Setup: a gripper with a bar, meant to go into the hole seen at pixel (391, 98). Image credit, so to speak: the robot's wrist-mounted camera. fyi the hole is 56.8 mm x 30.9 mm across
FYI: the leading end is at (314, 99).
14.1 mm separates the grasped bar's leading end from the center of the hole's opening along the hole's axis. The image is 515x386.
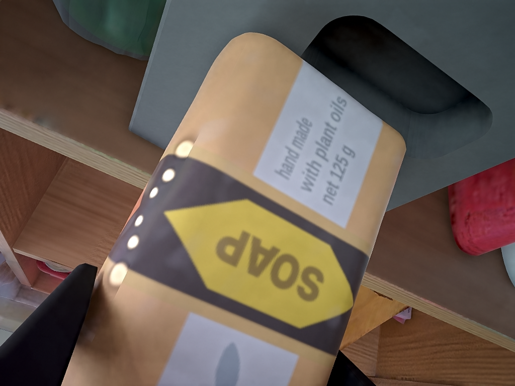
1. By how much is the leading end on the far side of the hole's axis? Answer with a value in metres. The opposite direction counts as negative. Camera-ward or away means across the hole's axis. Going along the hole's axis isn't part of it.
-0.0073

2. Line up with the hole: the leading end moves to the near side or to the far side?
far side

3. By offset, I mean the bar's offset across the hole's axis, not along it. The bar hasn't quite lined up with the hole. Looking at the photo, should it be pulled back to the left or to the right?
It should be pulled back to the right.

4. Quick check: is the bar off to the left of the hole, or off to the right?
It's off to the left.

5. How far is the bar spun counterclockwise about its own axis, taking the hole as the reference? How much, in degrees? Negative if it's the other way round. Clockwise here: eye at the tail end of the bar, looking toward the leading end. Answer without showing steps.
-6

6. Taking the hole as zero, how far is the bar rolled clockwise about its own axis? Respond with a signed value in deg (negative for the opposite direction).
6

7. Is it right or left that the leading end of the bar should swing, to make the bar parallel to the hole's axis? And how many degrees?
left, 6°

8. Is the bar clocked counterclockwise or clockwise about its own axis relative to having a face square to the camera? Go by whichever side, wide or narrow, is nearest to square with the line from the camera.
clockwise

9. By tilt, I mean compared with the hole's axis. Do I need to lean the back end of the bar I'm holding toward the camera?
Yes.

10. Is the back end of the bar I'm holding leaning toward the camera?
No.
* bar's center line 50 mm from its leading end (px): (237, 278)
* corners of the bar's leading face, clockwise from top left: (256, 17), (416, 138), (354, 154), (218, 61)
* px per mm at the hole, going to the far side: 2.7
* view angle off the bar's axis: 60°
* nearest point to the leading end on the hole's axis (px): (384, 134)
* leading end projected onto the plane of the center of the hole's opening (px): (326, 64)
